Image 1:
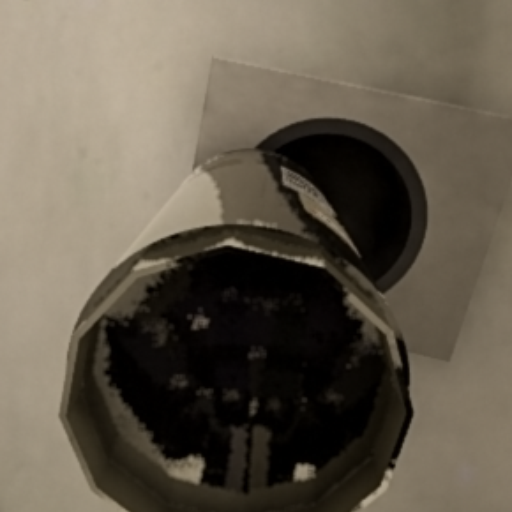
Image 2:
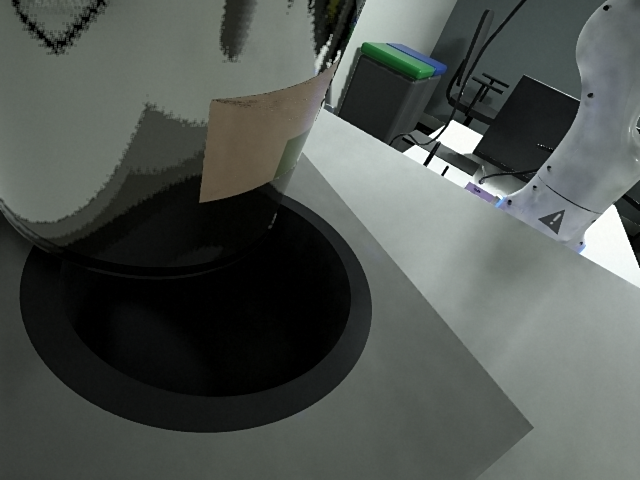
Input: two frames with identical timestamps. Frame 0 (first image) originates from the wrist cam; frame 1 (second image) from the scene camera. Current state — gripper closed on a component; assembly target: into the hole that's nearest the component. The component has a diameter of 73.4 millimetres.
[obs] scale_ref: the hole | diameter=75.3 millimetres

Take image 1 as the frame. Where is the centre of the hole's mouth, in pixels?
[324, 218]
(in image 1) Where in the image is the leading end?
[250, 231]
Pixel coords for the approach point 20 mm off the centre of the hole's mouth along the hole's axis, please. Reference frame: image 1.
[325, 230]
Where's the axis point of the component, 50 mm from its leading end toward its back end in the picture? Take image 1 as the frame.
[246, 270]
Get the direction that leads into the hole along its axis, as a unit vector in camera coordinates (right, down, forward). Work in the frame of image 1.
[0.13, -0.23, 0.96]
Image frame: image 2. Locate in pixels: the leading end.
[158, 179]
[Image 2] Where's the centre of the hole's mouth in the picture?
[226, 262]
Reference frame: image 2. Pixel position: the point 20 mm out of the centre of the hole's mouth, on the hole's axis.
[238, 206]
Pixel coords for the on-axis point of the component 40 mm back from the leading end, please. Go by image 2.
[171, 42]
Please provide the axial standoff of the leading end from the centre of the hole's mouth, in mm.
6.6 mm
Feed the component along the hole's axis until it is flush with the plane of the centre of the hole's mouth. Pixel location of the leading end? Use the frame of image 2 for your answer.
[157, 197]
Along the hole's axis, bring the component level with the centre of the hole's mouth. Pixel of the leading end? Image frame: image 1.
[251, 227]
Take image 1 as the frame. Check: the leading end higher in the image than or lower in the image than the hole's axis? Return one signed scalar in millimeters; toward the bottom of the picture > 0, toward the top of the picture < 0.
5.4
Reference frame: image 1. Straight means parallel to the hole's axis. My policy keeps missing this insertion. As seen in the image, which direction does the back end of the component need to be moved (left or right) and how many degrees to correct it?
Left, 6 degrees
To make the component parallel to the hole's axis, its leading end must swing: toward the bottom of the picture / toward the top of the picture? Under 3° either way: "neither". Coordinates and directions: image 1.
neither
